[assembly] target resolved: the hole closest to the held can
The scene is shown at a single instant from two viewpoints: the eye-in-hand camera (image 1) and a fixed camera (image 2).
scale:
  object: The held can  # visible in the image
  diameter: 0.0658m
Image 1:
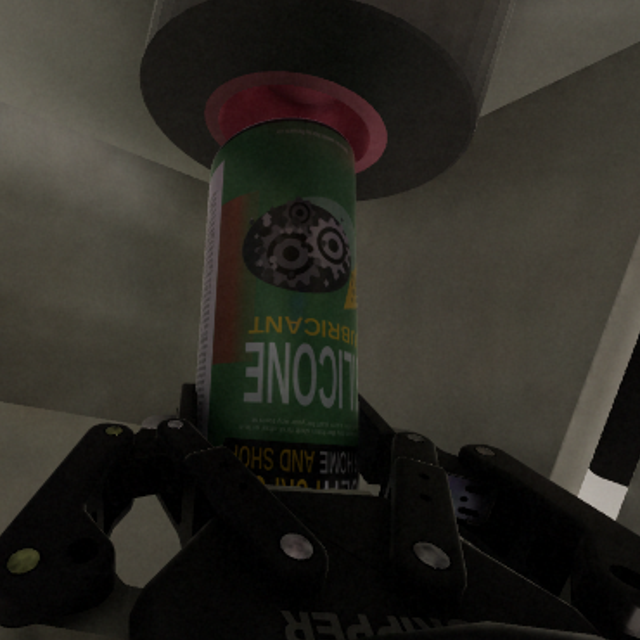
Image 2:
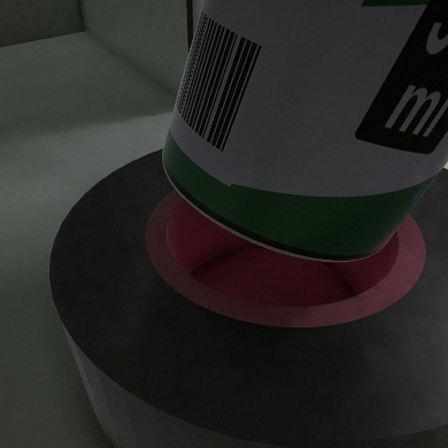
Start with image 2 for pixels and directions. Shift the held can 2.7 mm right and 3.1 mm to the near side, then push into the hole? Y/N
No. That move goes the wrong way. Swing the held can's tail end 18 degrees left and 7 degrees to the near side, pivoting on its leading end. Move the held can 2.7 mm right and 3.1 mm to the far side. Then slide it straight in.
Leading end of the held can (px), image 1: (280, 171)
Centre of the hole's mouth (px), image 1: (290, 137)
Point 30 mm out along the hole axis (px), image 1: (273, 203)
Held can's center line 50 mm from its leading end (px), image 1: (277, 270)
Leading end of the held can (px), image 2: (270, 192)
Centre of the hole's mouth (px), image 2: (276, 226)
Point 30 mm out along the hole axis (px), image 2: (287, 133)
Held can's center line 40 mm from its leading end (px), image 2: (343, 39)
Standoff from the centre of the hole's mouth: 13.8 mm
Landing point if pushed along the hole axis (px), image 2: (266, 231)
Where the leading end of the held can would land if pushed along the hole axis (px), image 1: (288, 141)
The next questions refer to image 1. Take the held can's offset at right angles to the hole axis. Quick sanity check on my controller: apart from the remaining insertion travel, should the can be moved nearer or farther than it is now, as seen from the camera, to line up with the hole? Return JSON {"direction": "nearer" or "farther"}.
{"direction": "nearer"}
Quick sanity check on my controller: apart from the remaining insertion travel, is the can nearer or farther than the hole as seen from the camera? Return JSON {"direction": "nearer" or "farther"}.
{"direction": "farther"}
